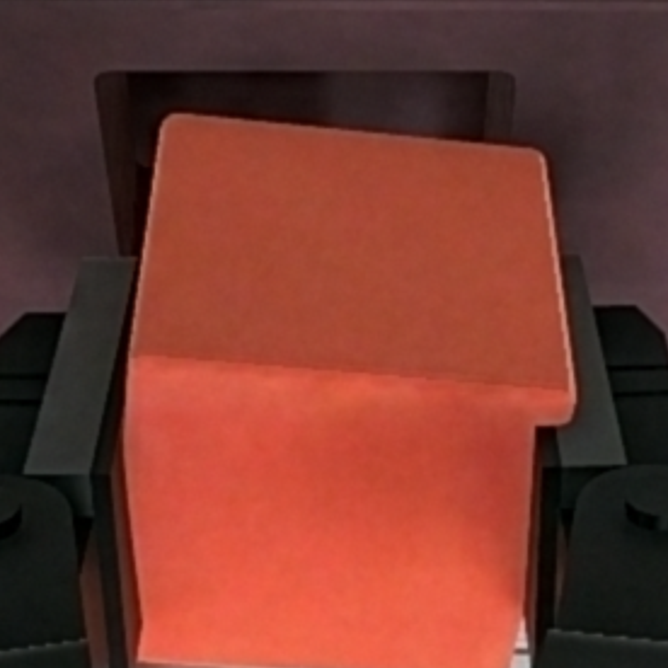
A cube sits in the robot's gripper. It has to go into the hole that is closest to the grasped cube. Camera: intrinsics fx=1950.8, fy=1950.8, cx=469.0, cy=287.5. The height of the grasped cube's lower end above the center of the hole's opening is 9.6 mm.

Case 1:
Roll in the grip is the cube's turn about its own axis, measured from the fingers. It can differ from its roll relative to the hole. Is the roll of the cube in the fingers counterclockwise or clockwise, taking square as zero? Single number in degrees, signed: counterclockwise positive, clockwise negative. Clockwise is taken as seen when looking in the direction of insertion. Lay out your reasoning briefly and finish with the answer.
Across its leading end, its midline runs from [153, 261] to [515, 293]
Square in the fingers, that would run from [153, 279] to [518, 275]
So it's rolled about 7° clockwise
Final answer: -7
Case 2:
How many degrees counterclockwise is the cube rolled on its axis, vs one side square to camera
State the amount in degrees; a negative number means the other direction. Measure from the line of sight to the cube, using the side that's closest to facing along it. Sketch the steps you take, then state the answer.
Across its leading end, its midline runs from [153, 261] to [515, 293]
Square to the camera, that would run from [153, 275] to [517, 280]
So it's rolled about 6° clockwise
Final answer: -6
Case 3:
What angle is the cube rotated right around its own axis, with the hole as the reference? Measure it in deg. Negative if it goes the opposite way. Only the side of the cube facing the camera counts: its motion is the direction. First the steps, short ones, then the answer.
Across its leading end, its midline runs from [153, 261] to [515, 293]
Matched to the hole, that would run from [153, 276] to [517, 278]
So it's rolled about 6° right
Final answer: 6
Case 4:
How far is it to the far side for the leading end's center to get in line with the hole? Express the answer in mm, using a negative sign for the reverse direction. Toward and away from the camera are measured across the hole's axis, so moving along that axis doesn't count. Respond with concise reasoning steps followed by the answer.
Leading end at [336, 277], hole at [308, 204]
Gap along the axis ≈ 9.6 mm
Pushed straight in, it lands at [335, 200]
Its miss has a component of 3.9 px to the near side
Scale that way ≈ 6.25 px/mm
Offset = 3.9 / 6.25 = 0.6 mm
Final answer: 0.6
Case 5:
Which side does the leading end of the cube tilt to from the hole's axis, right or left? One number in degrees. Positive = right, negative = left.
1
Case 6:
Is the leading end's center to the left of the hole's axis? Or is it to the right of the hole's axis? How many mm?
2.7 mm right
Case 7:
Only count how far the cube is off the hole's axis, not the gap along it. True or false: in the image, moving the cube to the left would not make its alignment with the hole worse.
True
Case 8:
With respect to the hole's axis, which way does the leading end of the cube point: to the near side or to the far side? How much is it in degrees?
16° to the far side
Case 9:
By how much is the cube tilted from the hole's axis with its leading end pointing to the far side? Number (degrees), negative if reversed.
16
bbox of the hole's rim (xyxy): [91, 70, 518, 319]
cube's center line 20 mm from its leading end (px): [334, 416]
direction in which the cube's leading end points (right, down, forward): [-0.05, -0.62, 0.78]
